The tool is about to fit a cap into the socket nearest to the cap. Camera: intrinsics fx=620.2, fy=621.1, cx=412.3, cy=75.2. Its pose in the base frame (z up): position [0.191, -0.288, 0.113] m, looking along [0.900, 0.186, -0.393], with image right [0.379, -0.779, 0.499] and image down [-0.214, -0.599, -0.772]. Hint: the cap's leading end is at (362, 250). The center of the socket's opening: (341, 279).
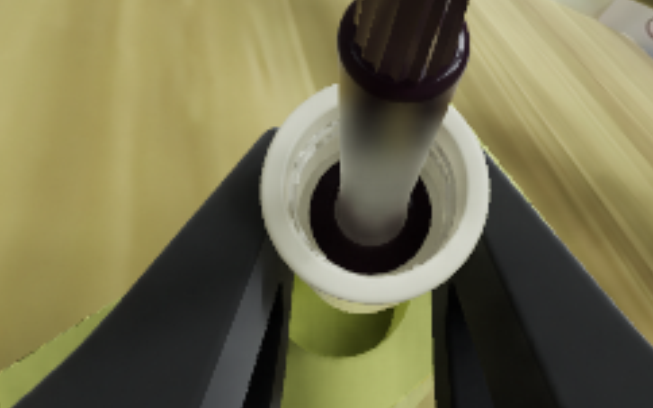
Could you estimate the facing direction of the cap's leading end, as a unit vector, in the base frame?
[0.71, 0.02, -0.71]
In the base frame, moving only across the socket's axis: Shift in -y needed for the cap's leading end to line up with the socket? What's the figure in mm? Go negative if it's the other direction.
-0.2
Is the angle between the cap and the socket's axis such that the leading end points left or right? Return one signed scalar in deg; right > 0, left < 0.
+3
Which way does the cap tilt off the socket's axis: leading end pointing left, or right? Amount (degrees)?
3° right
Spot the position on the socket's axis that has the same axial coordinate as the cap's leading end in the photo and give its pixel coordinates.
(345, 268)
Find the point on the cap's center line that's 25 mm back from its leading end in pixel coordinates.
(369, 218)
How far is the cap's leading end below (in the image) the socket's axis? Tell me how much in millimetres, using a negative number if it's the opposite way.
-2.4
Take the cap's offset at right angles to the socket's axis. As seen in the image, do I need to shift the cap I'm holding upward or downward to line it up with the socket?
downward
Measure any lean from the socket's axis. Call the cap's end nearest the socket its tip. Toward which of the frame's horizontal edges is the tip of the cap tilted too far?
Toward the top edge
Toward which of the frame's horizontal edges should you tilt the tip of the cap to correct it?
Toward the bottom edge
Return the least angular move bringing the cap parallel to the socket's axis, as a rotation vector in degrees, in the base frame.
[-1, 7, -1]
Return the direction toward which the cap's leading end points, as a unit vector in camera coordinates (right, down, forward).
[-0.10, 0.38, 0.92]
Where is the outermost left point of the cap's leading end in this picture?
(302, 248)
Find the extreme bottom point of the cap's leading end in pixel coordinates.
(359, 314)
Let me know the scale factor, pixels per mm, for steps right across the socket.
7.0
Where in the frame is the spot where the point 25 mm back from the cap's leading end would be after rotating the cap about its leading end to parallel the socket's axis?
(383, 193)
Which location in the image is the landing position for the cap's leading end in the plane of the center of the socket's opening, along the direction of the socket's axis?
(357, 263)
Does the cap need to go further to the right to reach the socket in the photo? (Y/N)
N
